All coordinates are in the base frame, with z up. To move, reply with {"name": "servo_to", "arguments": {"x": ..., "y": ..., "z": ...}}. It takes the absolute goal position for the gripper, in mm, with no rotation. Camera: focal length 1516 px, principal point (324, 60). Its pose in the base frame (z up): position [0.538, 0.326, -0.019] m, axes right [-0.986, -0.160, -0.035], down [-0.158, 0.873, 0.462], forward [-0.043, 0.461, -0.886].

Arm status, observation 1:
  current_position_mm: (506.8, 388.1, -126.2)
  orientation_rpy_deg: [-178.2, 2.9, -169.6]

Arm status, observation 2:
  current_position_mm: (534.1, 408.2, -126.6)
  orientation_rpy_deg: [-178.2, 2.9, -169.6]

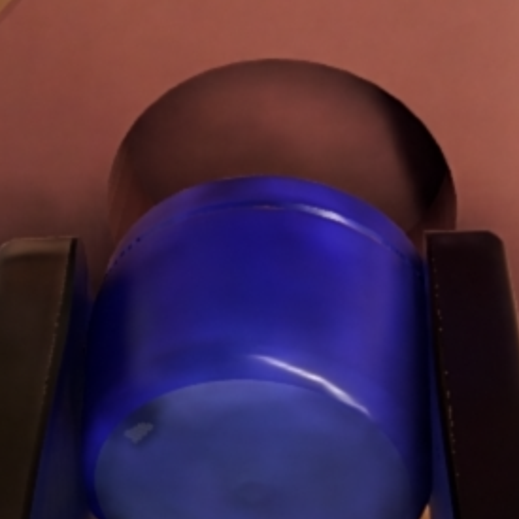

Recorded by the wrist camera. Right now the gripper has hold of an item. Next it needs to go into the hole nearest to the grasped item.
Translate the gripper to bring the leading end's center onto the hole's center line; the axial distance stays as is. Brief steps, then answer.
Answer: Now at (534.1, 408.2, -126.6)
Move by (0.1, -5.8, 0.0)
x: 534.1 + 0.1 = 534.2
y: 408.2 - 5.8 = 402.4
z: -126.6 + 0.0 = -126.6
Final answer: {"name": "servo_to", "arguments": {"x": 534.2, "y": 402.4, "z": -126.6}}
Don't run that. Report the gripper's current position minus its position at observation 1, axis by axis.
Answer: (27.3, 20.1, -0.4)
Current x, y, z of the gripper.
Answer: (534.1, 408.2, -126.6)
